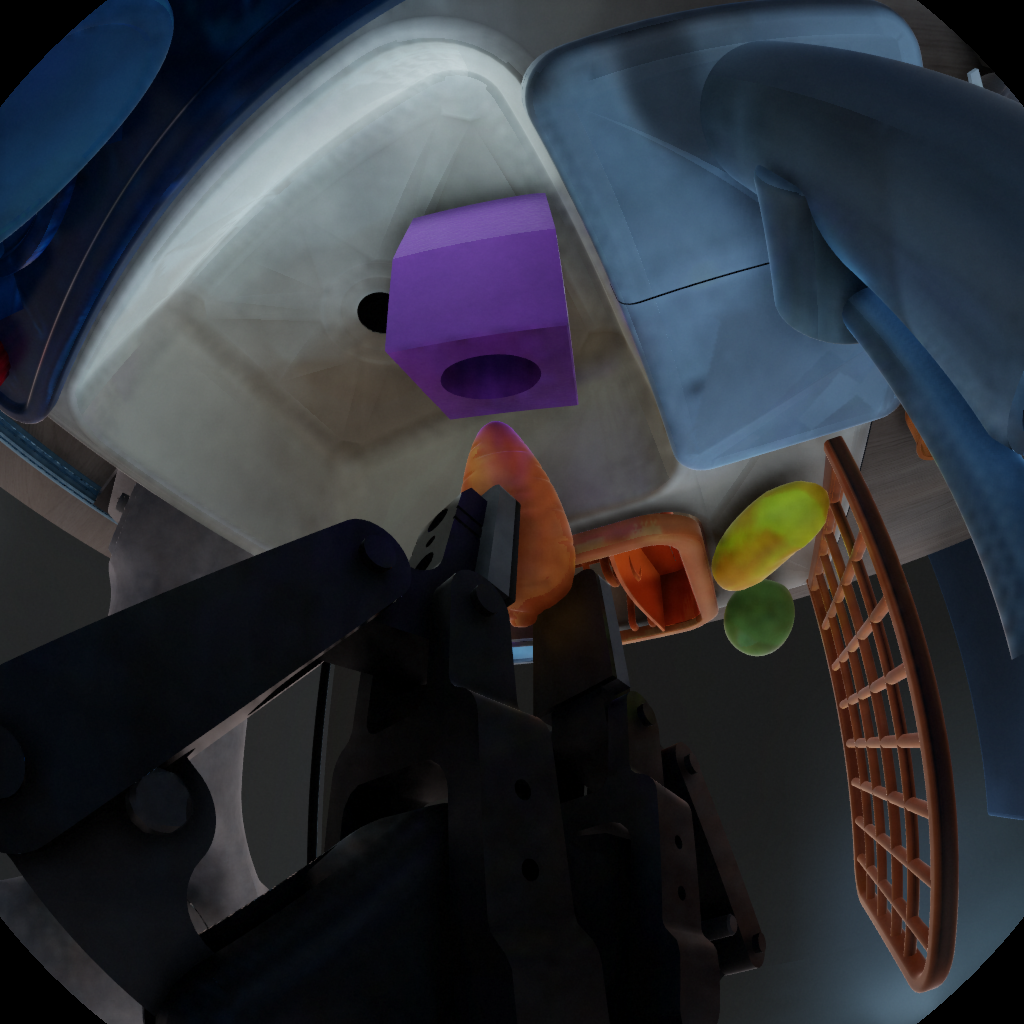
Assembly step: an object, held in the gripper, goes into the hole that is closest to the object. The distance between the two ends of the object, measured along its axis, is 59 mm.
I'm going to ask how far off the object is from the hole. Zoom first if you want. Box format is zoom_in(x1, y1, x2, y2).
zoom_in(290, 300, 670, 680)
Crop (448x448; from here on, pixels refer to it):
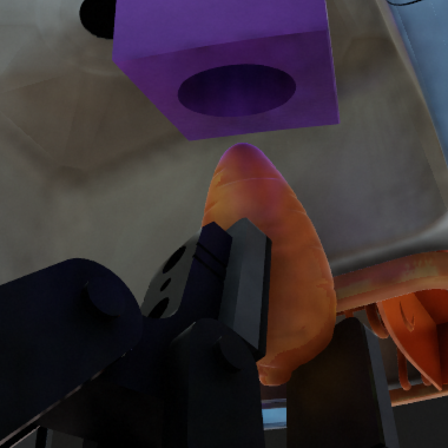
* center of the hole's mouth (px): (237, 93)
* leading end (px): (242, 145)
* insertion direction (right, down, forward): [-0.05, -0.99, 0.15]
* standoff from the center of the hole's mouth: 6.4 mm
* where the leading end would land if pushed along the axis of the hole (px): (241, 122)
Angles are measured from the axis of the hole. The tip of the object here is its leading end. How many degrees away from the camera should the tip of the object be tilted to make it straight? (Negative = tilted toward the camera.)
-7.4°
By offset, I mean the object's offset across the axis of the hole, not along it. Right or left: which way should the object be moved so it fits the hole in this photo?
left
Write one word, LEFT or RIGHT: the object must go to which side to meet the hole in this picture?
LEFT
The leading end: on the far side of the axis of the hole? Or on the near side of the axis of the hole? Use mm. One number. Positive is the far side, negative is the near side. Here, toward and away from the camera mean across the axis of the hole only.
17.6
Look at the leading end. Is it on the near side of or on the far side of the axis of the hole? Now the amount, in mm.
17.6 mm to the far side
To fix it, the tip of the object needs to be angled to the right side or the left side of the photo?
It needs to be angled to the right side.
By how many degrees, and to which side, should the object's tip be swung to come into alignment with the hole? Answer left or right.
5.6 degrees, right
